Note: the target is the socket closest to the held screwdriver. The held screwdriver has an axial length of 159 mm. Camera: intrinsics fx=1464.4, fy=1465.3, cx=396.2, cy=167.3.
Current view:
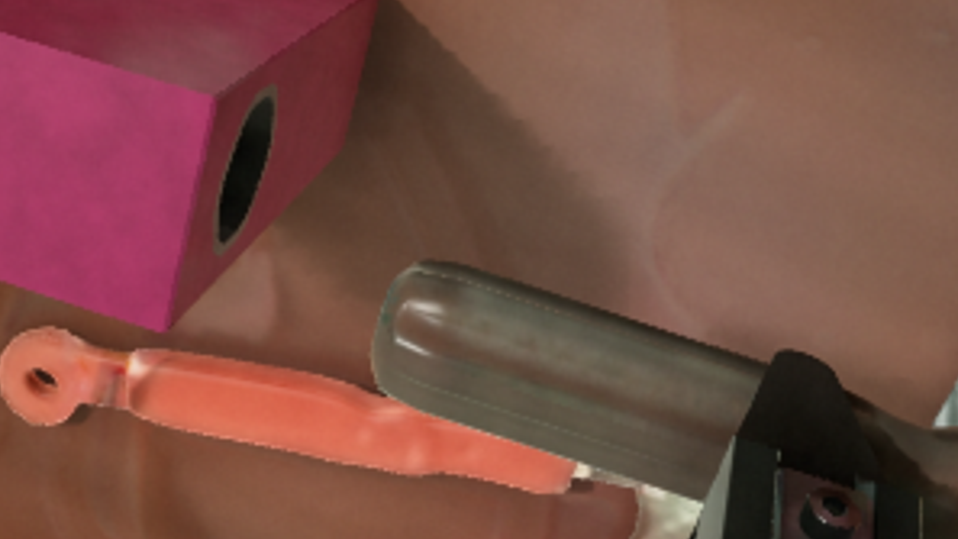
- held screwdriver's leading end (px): (382, 317)
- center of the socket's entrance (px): (246, 169)
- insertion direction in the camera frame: [-0.95, -0.29, 0.12]
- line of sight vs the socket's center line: 77.3°
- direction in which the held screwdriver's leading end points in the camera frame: [-0.95, -0.29, 0.14]
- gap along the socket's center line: 25 mm
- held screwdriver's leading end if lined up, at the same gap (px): (416, 222)
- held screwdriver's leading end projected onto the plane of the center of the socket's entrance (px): (207, 262)
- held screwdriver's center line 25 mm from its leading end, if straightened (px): (561, 374)
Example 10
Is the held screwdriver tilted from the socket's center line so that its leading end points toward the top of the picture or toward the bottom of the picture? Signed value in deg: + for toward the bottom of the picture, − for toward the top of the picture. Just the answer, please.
-0.5
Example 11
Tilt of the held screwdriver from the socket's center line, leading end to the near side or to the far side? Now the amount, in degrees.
0.8° to the far side
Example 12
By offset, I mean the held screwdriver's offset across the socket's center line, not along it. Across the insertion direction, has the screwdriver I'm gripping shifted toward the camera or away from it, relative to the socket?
It has shifted toward the camera.
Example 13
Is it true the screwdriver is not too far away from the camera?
Yes
